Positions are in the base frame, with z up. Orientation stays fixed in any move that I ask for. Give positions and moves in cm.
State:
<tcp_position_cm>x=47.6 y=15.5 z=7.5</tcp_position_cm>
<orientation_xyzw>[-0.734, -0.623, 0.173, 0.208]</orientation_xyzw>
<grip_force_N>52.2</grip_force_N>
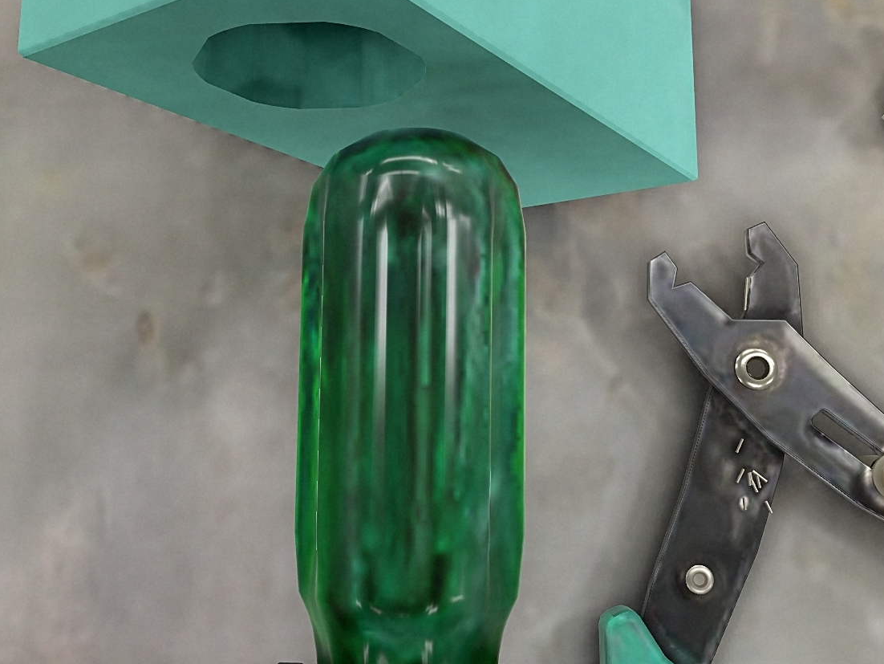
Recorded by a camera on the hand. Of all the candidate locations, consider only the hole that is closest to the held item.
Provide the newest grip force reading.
52.2 N
